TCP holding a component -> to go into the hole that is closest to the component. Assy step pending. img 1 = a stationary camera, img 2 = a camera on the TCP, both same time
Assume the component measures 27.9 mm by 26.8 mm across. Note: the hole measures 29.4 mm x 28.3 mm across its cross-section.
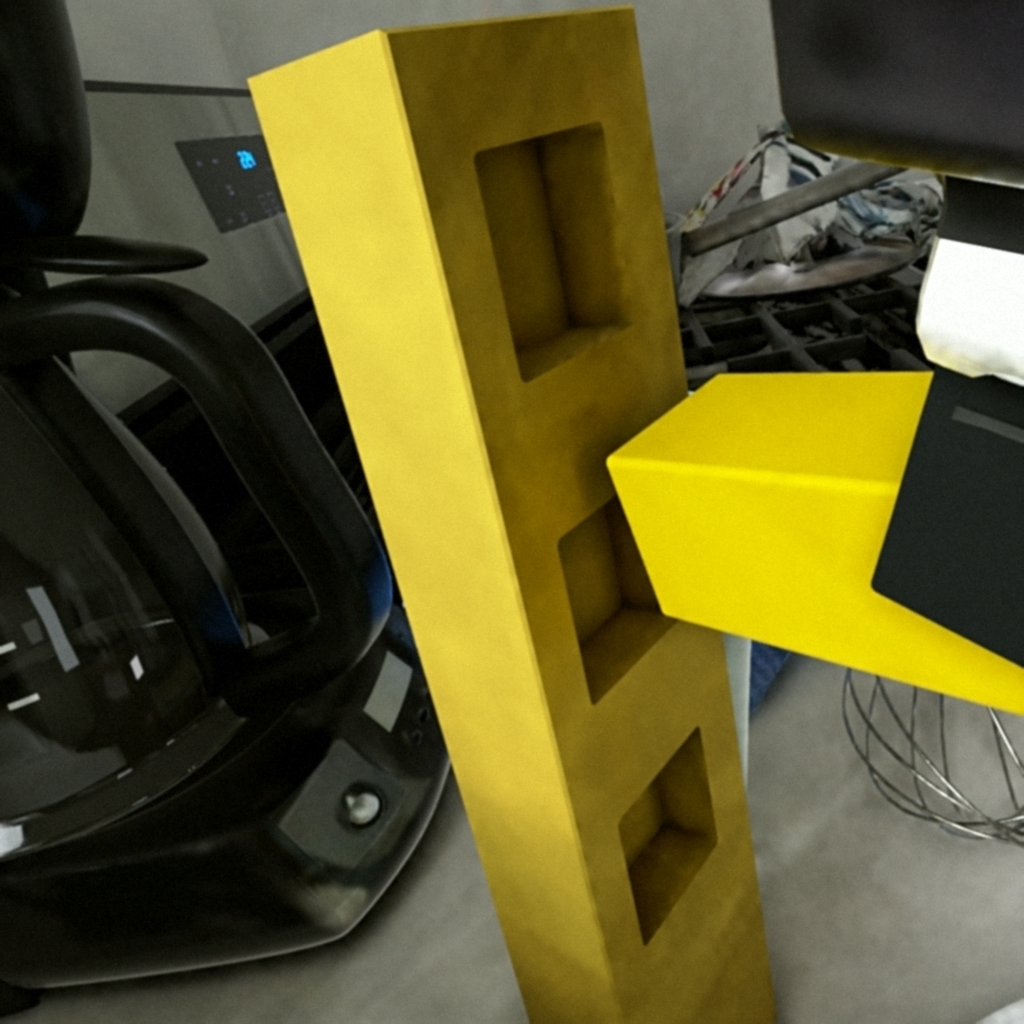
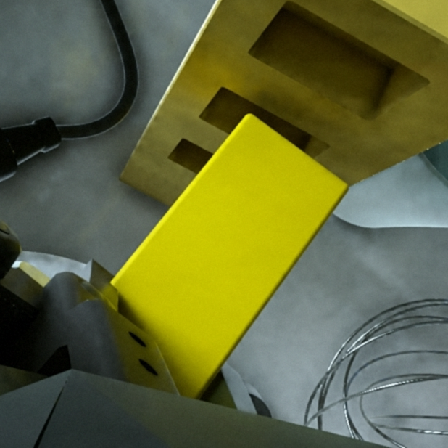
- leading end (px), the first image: [689, 493]
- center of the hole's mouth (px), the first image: [625, 582]
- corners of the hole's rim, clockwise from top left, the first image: [555, 540], [657, 463], [681, 616], [592, 708]
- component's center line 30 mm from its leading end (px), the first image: [868, 517]
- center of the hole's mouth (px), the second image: [261, 131]
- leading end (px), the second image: [287, 169]
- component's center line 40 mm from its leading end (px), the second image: [179, 311]
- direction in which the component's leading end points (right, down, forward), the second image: [0.57, -0.73, 0.38]
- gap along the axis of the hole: 9 mm
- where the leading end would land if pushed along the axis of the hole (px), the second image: [304, 133]
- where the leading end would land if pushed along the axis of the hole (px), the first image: [637, 488]
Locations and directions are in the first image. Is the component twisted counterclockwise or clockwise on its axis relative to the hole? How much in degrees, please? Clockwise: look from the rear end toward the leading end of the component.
counterclockwise, 8°
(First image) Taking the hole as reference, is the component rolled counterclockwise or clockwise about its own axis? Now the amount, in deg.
counterclockwise, 8°
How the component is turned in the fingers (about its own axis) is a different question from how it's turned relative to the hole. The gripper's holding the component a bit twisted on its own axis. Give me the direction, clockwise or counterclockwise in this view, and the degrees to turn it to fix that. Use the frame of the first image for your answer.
Clockwise, 14°
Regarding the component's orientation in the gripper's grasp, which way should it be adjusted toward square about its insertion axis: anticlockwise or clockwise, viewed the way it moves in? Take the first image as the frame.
Clockwise
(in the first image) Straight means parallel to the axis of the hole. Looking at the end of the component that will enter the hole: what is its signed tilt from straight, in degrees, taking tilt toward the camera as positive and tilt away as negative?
-12°
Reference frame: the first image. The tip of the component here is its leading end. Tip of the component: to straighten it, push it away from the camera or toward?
Toward
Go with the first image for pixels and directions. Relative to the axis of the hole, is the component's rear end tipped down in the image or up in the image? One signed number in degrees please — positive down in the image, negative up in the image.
2
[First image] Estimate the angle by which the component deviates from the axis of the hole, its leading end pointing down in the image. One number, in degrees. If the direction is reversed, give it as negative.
-2
